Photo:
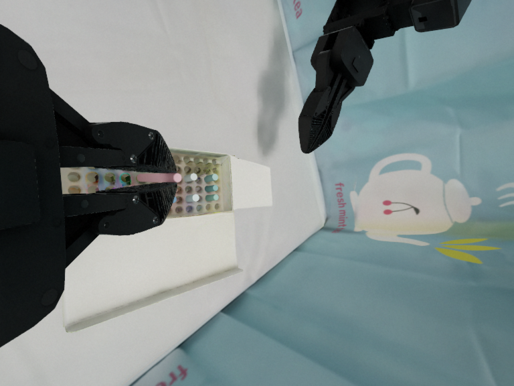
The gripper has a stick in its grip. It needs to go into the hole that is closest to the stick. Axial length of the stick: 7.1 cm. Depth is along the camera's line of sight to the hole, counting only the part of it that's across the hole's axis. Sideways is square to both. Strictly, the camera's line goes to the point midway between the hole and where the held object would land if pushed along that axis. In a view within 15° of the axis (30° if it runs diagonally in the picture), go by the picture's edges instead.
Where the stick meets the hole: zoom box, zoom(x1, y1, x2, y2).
zoom(90, 110, 190, 210)
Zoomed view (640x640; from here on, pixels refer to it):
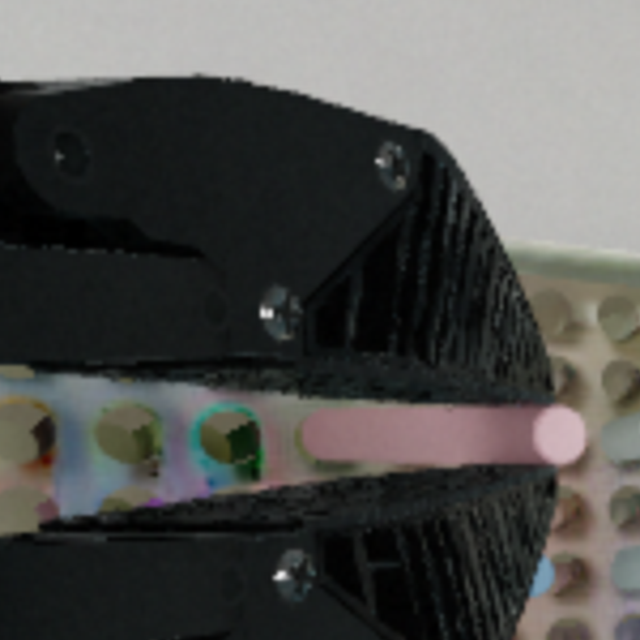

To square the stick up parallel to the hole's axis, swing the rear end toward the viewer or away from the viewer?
toward

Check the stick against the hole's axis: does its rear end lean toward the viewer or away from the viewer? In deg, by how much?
away, 4.3°

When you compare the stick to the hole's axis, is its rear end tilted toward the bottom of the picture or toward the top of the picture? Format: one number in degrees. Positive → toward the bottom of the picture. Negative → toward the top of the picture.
+9.1

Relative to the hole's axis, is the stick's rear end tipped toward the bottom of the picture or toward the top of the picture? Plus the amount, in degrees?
down, 9.1°

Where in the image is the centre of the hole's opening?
[322, 439]

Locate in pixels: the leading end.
[328, 435]

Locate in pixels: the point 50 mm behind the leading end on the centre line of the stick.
[483, 435]

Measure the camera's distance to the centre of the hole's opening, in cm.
26.5 cm

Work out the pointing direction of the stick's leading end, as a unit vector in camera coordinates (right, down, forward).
[-0.78, -0.04, 0.62]

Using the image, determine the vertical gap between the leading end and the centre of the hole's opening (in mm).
4.8 mm

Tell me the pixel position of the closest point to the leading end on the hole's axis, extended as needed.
[331, 435]

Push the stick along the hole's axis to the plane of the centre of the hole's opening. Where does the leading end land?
[320, 438]
